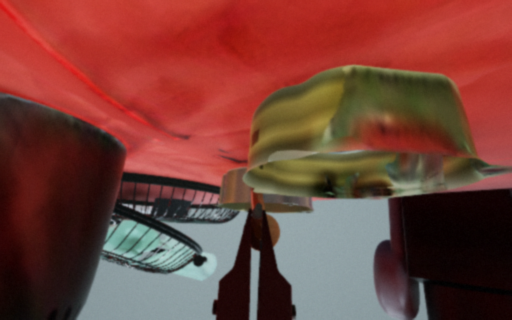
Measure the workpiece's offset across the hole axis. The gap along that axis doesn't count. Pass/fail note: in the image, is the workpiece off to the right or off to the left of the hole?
Off to the left
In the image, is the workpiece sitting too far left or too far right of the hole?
Left
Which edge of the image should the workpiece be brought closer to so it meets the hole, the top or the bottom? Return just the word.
bottom
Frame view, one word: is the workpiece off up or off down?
up
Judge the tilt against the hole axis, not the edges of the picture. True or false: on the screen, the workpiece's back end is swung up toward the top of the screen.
True
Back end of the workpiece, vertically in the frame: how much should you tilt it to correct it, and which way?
7°, down
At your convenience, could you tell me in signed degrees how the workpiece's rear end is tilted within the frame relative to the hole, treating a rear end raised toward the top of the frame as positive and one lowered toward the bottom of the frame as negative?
+7°
